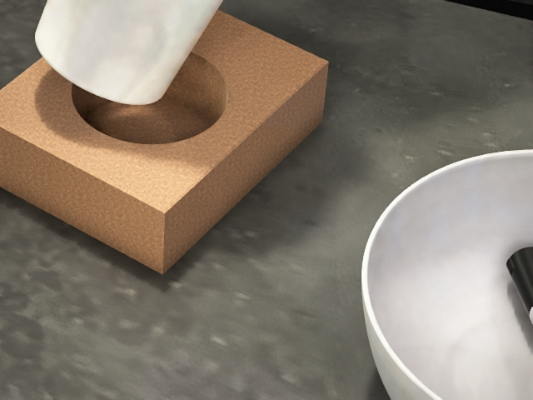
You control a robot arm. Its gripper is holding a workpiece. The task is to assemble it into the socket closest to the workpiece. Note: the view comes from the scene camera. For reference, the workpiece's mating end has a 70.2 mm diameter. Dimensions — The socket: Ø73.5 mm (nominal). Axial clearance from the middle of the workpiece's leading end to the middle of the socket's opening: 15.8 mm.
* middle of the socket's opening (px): (150, 92)
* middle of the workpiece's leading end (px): (98, 65)
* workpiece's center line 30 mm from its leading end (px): (125, 12)
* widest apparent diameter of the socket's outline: 156 px
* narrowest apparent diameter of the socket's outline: 100 px
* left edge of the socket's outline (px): (71, 90)
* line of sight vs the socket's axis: 50 deg
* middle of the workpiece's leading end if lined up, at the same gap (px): (150, 66)
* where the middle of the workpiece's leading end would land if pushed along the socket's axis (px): (98, 92)
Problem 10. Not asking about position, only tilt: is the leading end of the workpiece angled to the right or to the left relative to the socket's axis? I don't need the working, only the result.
left
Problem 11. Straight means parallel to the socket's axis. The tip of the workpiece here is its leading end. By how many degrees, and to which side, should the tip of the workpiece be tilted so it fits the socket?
24° to the right
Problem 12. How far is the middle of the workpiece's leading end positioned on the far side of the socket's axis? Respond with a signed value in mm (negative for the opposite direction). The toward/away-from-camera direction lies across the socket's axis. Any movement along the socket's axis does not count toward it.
-0.6
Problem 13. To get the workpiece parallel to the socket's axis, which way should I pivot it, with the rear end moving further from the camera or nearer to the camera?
nearer
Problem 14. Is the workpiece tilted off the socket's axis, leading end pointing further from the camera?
no
